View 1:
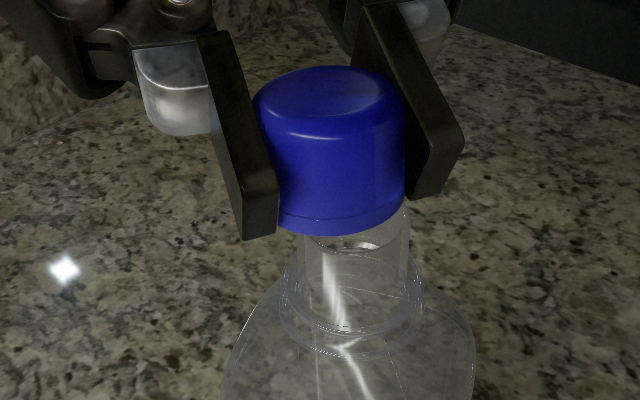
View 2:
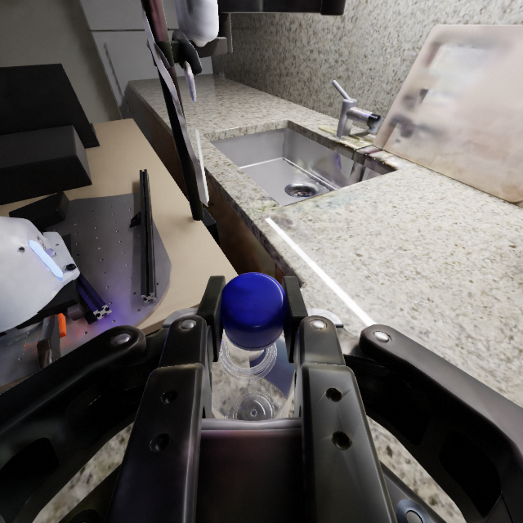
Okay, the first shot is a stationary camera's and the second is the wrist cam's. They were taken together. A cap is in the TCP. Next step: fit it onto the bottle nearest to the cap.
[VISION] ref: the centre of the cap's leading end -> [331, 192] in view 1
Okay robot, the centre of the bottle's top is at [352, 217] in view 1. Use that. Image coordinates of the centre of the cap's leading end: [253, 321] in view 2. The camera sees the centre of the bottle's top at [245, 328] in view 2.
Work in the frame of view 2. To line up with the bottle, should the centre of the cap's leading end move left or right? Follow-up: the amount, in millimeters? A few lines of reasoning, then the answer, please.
Leading end at [253, 321], bottle at [245, 328]
Gap along the axis ≈ 8.1 mm
Pushed straight on, it lands at [254, 329]
Its miss has a component of 9.0 px right
Scale that way ≈ 1.89 px/mm
Offset = 9.0 / 1.89 = 4.8 mm
Answer: Left, 4.8 mm
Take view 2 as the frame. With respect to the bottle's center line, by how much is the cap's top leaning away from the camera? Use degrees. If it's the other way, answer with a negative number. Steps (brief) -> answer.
If it were straight, the cap would be seen about 31° from end-on
It's seen about 26° from end-on
Its top leans 31 - 26 = 5° towards the camera, so its leading end points away from the camera
Answer: -5
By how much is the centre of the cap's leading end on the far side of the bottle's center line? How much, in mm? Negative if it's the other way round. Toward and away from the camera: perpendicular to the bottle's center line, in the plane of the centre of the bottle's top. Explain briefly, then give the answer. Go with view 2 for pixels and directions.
View 2: leading end at [253, 321], bottle at [245, 328]
View 1: leading end at [331, 192], bottle at [352, 217]
Let g be the gap along the axis, d the offset away from view 2's camera, and s the offset to the right in view 2
s ≈ 4.8 mm
In view 2 it looks 3.3 mm out along the axis: 0.5 g + 0.87 d - 0.03 s = 3.3
In view 1 it looks 5.2 mm out along the axis: 0.76 g - 0.58 d - 0.29 s = 5.2
Solving: g = 8.1 mm, d = -0.7 mm
Answer: -0.7
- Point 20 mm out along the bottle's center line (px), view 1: [353, 142]
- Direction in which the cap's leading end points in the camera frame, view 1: [0.06, 0.82, 0.56]
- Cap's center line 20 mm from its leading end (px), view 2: [253, 300]
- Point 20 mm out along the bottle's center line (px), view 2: [243, 307]
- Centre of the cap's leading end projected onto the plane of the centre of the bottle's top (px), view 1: [331, 222]
